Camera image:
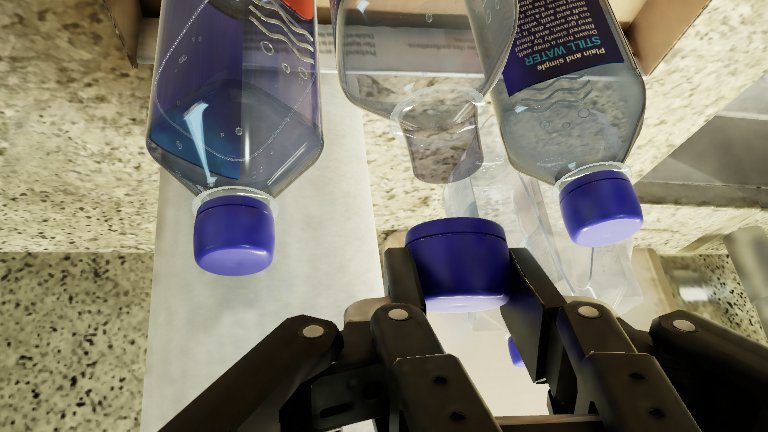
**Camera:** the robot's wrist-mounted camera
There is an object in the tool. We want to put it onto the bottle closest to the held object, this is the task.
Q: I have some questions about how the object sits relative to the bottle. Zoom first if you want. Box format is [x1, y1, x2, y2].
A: [320, 90, 570, 340]
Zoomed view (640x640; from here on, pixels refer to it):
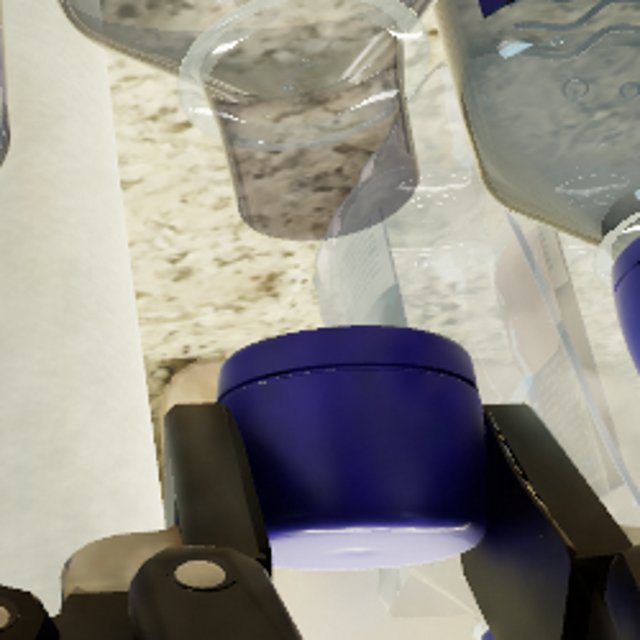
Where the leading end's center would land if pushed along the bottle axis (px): [308, 186]
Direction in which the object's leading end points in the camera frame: [-0.02, -0.95, 0.32]
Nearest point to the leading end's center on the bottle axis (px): [364, 368]
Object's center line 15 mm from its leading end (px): [351, 491]
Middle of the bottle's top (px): [328, 193]
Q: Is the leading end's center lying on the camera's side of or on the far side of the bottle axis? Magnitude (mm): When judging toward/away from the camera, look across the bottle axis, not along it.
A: 2.5 mm to the camera's side
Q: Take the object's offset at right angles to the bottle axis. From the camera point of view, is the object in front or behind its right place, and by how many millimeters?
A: In front, 2.5 mm
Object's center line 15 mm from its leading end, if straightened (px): [367, 483]
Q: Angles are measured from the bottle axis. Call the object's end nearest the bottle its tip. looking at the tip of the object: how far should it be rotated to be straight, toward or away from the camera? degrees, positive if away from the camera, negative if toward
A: +8°
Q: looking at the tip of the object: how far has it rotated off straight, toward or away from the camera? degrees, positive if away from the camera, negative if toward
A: -8°
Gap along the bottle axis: 24.7 mm
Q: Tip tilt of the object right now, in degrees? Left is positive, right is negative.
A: -7°
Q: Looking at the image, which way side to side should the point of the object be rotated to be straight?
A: Left
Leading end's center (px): [343, 363]
